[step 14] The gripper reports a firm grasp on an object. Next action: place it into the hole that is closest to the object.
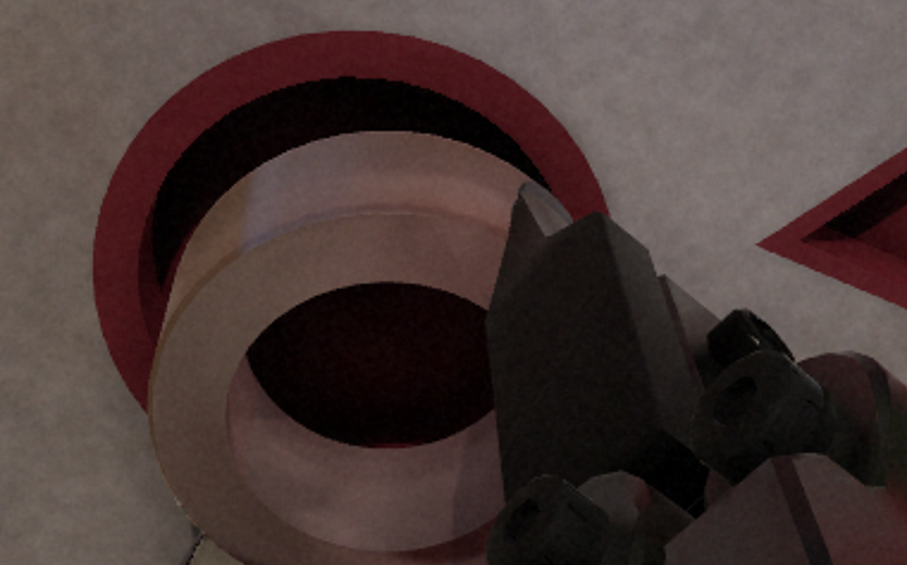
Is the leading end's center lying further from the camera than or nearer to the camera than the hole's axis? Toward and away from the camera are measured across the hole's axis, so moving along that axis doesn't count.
further
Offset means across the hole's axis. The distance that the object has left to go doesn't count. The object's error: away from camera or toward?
Away from the camera.
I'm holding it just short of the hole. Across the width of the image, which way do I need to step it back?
To the left.
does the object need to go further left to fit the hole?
yes
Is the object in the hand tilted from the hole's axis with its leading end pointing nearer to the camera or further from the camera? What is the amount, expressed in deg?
4 deg nearer
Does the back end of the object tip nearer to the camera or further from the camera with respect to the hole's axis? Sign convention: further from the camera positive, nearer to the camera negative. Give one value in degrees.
4
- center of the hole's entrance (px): x=357, y=288
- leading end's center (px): x=387, y=329
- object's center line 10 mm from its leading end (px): x=387, y=384
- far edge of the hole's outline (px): x=354, y=474
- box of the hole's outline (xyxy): [137, 77, 571, 474]
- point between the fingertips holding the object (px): x=394, y=353
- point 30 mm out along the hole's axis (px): x=350, y=437
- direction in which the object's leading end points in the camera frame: [-0.04, -0.51, 0.86]
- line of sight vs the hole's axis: 24 deg
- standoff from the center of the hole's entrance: 6 mm
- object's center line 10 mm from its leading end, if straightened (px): x=387, y=376
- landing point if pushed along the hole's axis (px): x=387, y=304
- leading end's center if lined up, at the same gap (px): x=356, y=313
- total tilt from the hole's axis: 4 deg
